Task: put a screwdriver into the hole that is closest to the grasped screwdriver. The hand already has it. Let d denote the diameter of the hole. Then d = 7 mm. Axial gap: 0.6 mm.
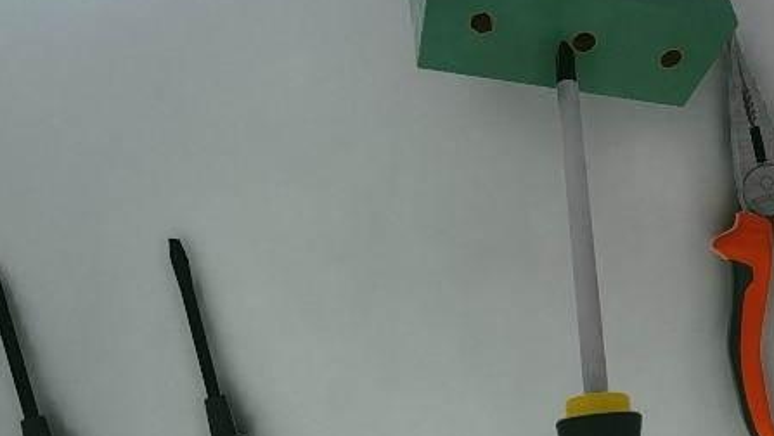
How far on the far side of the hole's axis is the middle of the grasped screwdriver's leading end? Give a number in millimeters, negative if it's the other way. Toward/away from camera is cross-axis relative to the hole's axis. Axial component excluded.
-2.5
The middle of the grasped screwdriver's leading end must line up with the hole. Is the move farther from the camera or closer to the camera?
farther
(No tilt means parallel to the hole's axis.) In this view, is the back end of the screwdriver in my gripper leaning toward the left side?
Yes
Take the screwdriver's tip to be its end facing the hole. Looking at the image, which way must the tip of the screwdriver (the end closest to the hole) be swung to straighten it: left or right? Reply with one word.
left
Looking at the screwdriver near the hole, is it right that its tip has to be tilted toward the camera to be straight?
No
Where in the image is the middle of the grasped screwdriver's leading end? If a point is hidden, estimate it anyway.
(563, 42)
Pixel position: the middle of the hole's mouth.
(584, 42)
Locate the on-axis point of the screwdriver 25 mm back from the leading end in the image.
(570, 119)
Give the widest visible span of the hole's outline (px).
24
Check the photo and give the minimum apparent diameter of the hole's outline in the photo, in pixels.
19
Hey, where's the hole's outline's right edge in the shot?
(595, 39)
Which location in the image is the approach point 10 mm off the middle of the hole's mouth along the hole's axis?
(590, 68)
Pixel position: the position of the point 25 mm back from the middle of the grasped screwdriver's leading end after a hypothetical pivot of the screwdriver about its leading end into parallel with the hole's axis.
(579, 110)
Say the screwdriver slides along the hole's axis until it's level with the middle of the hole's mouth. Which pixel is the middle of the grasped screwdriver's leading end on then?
(562, 41)
